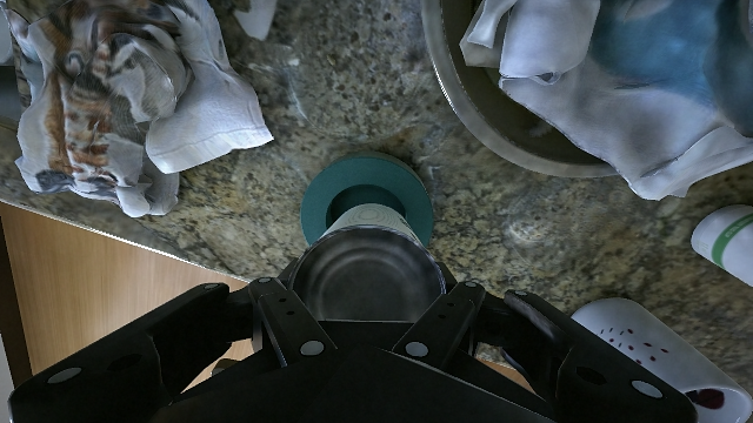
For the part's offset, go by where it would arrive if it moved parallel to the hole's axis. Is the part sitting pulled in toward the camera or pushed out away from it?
Pushed out away from the camera, 10 mm.
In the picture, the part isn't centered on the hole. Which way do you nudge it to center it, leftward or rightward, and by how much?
Leftward, 7 mm
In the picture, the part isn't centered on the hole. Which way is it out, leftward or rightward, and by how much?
Rightward, 7 mm
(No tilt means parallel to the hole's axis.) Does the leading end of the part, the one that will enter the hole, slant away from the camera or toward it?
away
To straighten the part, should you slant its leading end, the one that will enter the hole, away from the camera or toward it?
toward
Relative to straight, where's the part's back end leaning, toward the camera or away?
It's leaning toward the camera.
